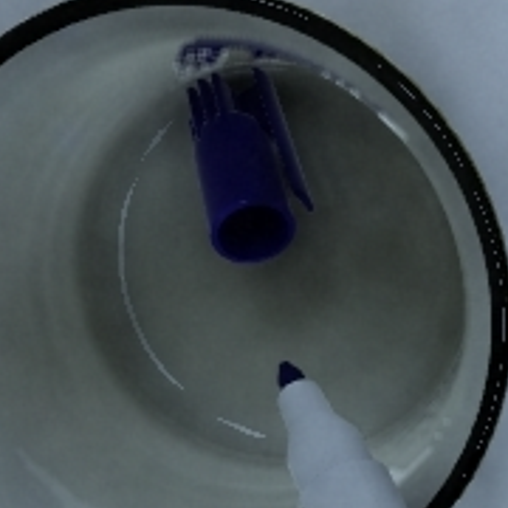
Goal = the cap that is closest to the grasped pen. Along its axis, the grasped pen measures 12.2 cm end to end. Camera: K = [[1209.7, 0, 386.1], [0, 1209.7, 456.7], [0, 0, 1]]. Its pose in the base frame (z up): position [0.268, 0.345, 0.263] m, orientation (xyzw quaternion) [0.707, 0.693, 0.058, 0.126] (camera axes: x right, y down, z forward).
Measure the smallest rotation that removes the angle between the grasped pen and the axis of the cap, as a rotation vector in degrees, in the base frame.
[6, 1, -6]
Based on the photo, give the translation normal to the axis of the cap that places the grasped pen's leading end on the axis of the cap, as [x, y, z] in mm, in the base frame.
[1.3, 0.5, -1.3]
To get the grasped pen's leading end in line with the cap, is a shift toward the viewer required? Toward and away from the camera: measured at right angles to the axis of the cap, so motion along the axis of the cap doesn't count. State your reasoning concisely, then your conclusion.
Leading end at (283, 363), cap at (253, 232)
Gap along the axis ≈ 33.3 mm
Pushed straight in, it lands at (249, 226)
Its miss has a component of 7.6 px toward the viewer
Scale that way ≈ 4.07 px/mm
Offset = 7.6 / 4.07 = 1.9 mm
So: No
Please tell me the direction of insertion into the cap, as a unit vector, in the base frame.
[-0.63, -0.28, -0.73]
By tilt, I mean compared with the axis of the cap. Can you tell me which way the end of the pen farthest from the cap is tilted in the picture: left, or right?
Right
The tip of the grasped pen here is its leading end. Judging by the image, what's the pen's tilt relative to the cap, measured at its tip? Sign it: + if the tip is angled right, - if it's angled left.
-9°
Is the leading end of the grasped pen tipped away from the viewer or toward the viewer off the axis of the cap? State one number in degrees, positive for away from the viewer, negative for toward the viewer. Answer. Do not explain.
2
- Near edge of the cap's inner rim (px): (246, 206)
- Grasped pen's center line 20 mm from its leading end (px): (325, 451)
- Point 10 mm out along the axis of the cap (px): (263, 271)
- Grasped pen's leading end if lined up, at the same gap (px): (287, 369)
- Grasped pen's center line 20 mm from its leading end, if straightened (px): (307, 459)
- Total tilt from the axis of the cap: 9°
